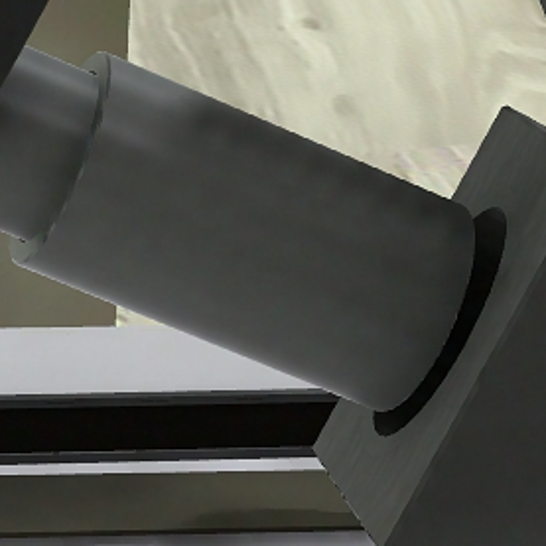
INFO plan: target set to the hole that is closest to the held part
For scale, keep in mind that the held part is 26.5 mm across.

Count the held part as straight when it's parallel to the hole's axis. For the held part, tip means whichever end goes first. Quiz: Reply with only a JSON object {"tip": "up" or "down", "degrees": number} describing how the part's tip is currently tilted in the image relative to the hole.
{"tip": "up", "degrees": 5}
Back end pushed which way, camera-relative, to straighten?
Away from the camera.
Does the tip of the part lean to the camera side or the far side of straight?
It leans to the far side, by 4°.
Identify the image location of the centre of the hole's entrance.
[438, 321]
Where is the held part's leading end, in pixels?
[421, 308]
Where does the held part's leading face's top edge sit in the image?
[465, 206]
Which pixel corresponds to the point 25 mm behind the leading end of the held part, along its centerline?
[234, 230]
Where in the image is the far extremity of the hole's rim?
[410, 306]
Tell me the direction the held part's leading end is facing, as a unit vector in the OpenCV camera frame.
[0.88, 0.37, 0.31]
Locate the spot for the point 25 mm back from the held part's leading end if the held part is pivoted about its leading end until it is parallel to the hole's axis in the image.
[239, 212]
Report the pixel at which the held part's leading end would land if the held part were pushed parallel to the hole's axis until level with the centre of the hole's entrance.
[439, 318]
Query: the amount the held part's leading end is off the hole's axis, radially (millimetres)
0.4
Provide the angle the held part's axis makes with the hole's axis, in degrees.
7
